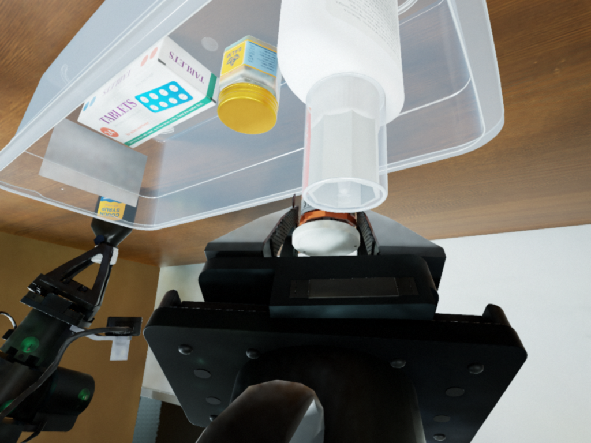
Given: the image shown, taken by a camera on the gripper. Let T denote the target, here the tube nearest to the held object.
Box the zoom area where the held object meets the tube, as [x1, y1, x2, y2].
[250, 180, 350, 280]
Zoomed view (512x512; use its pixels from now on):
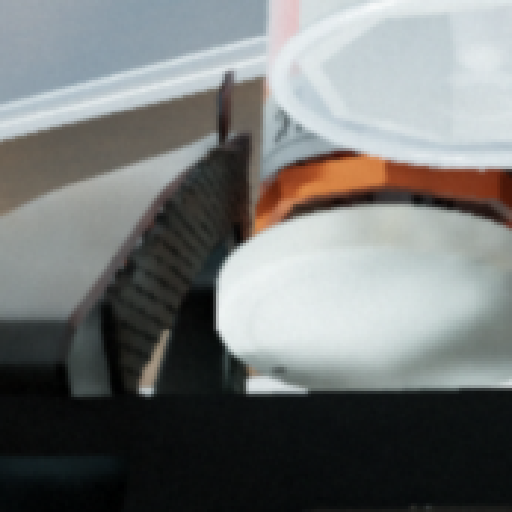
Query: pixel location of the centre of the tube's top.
(397, 235)
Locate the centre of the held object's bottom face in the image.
(389, 288)
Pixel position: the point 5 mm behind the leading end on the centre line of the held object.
(389, 333)
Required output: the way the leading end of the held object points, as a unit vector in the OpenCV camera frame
[0.05, -0.87, 0.49]
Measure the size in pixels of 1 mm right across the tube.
10.1
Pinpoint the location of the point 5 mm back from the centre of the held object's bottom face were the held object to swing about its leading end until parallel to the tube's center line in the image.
(388, 336)
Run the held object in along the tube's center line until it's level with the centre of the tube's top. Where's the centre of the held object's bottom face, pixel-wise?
(390, 242)
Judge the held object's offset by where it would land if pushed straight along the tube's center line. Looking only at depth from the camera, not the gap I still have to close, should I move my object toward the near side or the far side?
Toward the near side.
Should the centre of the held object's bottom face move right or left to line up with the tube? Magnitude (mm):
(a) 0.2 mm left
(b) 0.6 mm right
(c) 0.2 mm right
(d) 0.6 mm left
b
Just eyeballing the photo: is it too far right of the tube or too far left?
It's too far left.
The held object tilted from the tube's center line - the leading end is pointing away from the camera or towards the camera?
Away
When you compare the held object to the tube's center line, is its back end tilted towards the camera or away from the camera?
Towards
